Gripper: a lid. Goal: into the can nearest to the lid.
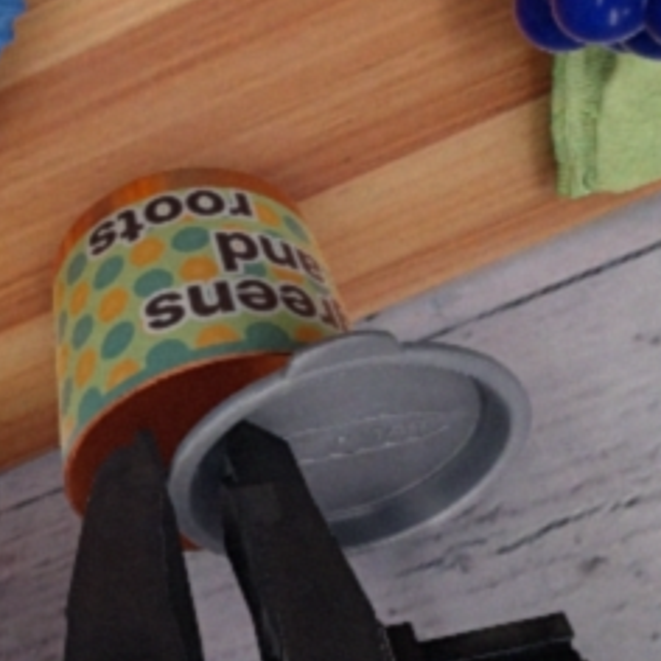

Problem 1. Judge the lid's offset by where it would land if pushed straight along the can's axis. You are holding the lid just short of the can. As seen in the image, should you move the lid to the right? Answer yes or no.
No

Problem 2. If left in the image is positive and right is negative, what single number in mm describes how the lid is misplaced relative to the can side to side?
-20.9 mm

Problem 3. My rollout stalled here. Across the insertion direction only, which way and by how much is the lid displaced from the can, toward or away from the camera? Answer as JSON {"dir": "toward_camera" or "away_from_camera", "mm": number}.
{"dir": "toward_camera", "mm": 6.6}

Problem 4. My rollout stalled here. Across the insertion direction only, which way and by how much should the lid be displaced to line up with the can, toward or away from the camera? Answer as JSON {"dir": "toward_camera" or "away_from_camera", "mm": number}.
{"dir": "away_from_camera", "mm": 6.6}
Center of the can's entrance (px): (231, 462)
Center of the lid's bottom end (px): (341, 438)
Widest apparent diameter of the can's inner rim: 319 px
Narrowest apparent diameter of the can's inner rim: 178 px
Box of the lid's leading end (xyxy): [194, 340, 484, 517]
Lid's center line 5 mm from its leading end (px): (349, 462)
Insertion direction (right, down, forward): [-0.19, -0.60, 0.77]
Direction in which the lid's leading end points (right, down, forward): [-0.17, -0.63, 0.76]
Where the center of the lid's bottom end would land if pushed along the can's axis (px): (332, 412)
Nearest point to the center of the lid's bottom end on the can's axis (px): (237, 489)
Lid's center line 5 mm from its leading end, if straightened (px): (350, 462)
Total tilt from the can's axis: 2°
